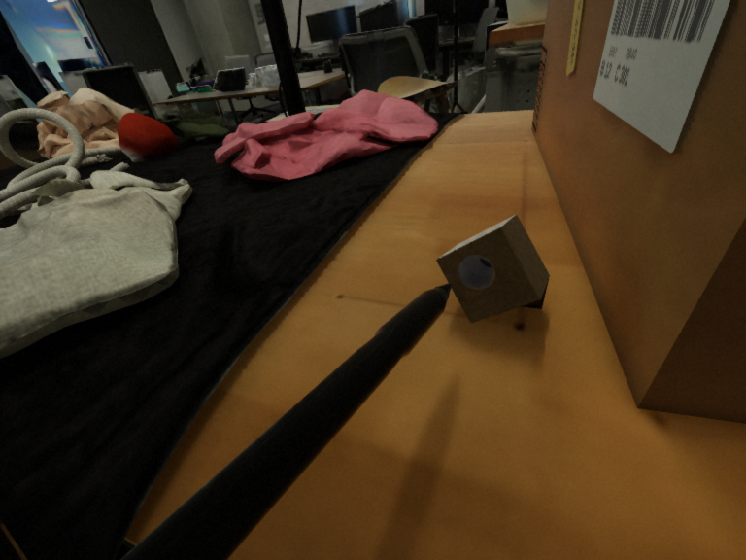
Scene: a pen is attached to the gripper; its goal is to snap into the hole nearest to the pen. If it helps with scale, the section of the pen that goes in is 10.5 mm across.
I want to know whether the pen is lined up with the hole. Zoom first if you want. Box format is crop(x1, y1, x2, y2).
crop(390, 220, 520, 350)
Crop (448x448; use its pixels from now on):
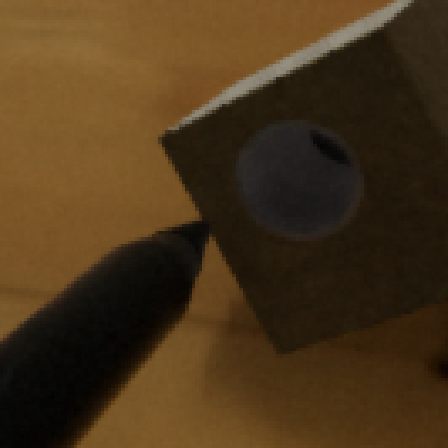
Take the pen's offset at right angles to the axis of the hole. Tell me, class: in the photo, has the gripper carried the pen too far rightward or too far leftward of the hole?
It has carried it too far leftward.
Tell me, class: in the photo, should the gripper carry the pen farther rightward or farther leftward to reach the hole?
It should carry it farther rightward.
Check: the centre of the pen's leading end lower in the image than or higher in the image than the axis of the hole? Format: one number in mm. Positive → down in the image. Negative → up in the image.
1.2
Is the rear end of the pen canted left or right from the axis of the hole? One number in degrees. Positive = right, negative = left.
1
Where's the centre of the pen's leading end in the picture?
(201, 228)
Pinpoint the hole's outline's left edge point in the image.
(241, 171)
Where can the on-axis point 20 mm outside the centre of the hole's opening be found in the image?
(245, 234)
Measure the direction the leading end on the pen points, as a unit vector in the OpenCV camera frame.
[0.52, -0.32, 0.79]
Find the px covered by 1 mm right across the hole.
8.3
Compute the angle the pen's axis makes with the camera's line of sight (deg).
28
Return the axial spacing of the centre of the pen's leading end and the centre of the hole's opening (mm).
18.2
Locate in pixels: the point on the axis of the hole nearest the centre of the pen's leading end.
(250, 229)
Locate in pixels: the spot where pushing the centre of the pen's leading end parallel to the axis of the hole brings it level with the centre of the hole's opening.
(251, 181)
